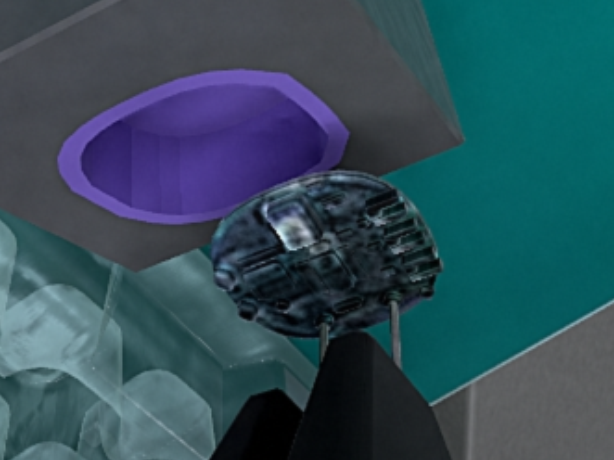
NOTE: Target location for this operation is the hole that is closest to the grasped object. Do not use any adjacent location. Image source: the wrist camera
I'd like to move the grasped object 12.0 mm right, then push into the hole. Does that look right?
No. That move goes the wrong way. Swing the grasped object's tail end 13 degrees right and 24 degrees farther from the camera, pivoting on its leading end. Move the grasped object 12.0 mm left. Then slide it straight in.
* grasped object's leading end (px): (324,256)
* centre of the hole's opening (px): (206,155)
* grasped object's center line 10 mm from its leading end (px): (314,327)
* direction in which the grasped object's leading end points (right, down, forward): [0.09, -0.45, 0.89]
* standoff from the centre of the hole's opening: 15.3 mm
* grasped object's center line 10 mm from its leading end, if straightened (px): (339,349)
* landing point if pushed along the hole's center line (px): (305,137)
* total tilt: 27 degrees
